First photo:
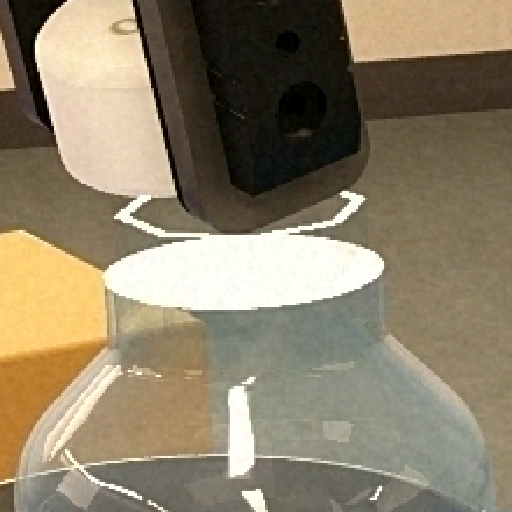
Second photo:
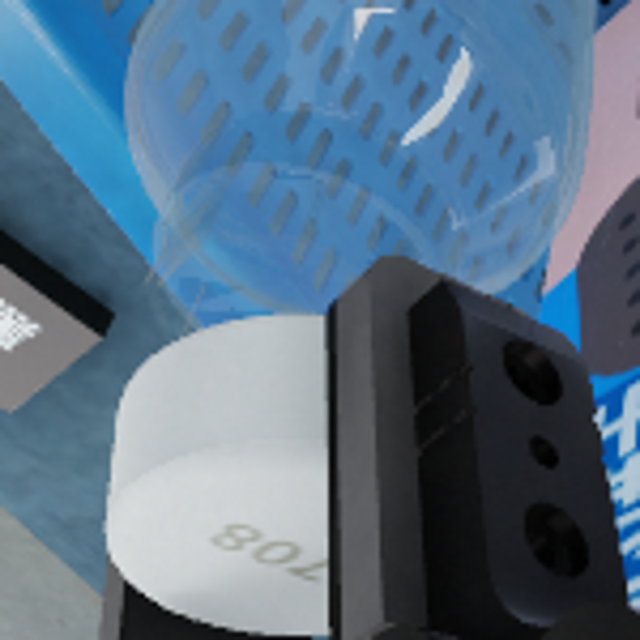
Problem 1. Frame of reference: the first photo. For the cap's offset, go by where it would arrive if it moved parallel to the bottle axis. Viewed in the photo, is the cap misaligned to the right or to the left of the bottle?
Left
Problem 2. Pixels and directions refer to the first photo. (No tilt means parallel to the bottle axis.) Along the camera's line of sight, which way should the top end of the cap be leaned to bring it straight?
Away from the camera
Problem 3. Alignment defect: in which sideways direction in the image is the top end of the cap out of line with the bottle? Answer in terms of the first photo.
Left
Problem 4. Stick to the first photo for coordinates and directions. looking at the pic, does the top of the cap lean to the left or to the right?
left
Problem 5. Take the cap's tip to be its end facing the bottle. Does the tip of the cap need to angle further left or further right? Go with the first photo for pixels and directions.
Further left
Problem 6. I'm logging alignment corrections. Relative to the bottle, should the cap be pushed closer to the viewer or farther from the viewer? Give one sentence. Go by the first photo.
It should be pushed farther from the viewer.
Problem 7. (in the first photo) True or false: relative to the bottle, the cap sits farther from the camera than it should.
False
